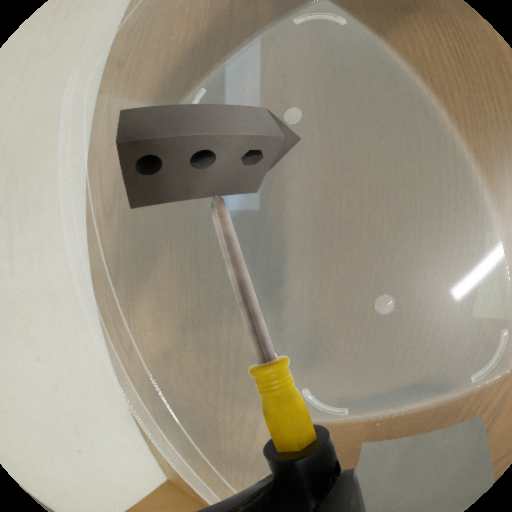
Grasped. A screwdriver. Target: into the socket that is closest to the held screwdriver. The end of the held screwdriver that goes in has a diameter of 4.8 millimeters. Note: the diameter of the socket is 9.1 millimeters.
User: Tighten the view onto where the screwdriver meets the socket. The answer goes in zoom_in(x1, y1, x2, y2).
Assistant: zoom_in(90, 100, 300, 310)
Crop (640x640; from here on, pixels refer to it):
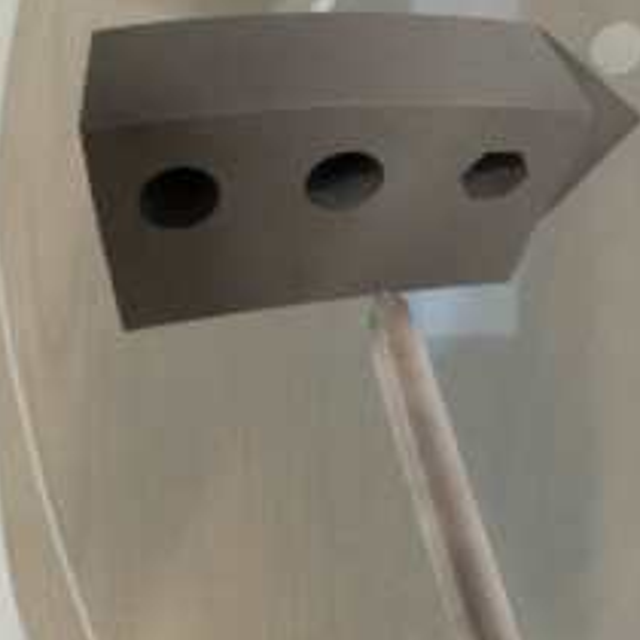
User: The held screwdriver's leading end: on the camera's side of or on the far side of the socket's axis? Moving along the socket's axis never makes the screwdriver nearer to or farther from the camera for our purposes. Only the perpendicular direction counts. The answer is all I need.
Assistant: Camera's side
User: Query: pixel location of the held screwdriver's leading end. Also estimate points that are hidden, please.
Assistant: [379, 284]
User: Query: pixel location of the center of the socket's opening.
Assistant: [344, 182]
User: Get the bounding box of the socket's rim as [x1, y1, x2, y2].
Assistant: [304, 151, 383, 210]
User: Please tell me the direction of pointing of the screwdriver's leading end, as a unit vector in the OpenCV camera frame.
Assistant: [-0.31, -0.90, 0.31]
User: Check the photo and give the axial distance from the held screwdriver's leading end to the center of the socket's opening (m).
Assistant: 0.0167 m
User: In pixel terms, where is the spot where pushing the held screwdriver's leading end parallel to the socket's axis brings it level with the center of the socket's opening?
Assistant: [345, 171]
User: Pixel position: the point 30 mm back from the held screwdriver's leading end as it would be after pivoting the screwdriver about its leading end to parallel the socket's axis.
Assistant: [473, 579]
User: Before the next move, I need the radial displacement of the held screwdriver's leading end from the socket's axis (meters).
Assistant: 0.0016 m
